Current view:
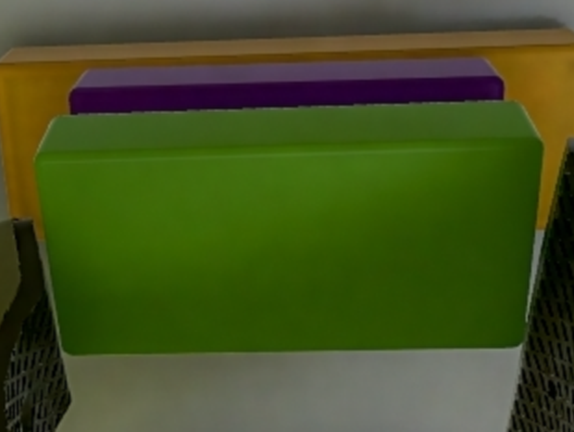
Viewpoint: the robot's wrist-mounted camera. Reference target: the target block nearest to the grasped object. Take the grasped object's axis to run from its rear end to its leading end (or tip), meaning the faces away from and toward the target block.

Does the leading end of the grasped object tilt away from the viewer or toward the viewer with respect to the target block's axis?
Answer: toward
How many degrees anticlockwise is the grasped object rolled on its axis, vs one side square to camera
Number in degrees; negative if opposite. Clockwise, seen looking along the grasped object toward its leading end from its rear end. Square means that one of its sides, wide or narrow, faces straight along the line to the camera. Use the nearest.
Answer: -0.6
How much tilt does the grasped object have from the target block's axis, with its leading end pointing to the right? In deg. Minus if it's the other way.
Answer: -0.7
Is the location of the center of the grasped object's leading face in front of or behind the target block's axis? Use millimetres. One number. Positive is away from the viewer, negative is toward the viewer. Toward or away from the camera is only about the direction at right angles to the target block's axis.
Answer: 0
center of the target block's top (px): [285, 185]
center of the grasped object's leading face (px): [285, 207]
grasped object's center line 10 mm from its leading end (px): [286, 245]
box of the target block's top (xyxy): [63, 75, 509, 284]
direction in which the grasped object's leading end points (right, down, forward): [0.05, -0.47, 0.88]
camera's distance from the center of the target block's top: 14.4 cm
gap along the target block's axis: 8 mm
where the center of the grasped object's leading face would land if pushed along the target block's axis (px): [285, 186]
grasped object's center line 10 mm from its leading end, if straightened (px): [285, 237]
